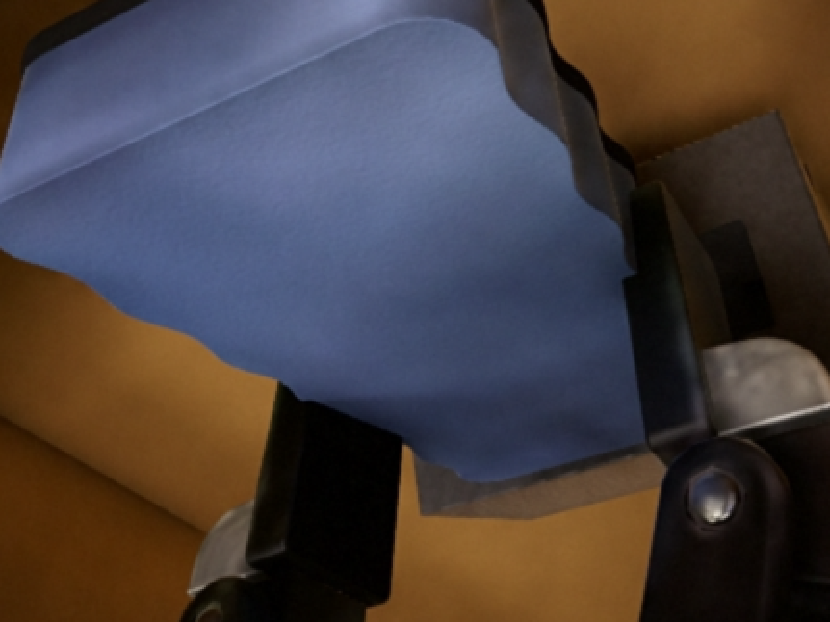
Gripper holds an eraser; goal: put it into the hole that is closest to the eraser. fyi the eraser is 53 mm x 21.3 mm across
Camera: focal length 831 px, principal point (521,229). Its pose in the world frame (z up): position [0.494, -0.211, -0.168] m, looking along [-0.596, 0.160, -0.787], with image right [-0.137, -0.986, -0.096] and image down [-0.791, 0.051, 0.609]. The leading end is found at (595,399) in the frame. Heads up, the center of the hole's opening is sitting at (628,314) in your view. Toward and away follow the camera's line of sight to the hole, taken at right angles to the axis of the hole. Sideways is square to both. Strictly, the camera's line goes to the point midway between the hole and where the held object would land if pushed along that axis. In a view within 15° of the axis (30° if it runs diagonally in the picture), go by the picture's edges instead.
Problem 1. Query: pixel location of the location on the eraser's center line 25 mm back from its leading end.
(544,352)
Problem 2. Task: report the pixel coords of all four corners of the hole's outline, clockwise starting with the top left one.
(501,305), (742,218), (779,324), (520,405)
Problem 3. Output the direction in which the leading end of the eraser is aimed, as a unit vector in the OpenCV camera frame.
[0.40, 0.46, 0.79]
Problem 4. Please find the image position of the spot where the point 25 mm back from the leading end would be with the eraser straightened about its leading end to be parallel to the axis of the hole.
(537,378)
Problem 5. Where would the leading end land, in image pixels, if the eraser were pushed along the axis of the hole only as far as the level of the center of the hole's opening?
(605,402)
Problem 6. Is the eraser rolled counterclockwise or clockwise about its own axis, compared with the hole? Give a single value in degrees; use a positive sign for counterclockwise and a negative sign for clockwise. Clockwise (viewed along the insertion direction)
1
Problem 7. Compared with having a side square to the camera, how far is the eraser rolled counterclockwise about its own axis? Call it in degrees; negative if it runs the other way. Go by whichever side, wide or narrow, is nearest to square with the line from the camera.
-35
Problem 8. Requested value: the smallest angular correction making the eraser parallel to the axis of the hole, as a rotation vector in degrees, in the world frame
[1, -9, 3]
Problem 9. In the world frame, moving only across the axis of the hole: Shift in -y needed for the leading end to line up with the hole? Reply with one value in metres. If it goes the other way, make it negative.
0.0051
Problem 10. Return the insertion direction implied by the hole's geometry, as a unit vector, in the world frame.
[-0.81, -0.29, -0.52]
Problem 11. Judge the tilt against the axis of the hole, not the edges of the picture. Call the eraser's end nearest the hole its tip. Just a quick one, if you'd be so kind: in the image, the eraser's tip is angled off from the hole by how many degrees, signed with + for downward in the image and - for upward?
+9°
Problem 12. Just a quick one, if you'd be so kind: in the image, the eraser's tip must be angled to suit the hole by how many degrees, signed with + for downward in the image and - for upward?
-9°
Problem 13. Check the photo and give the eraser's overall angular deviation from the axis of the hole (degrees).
10°
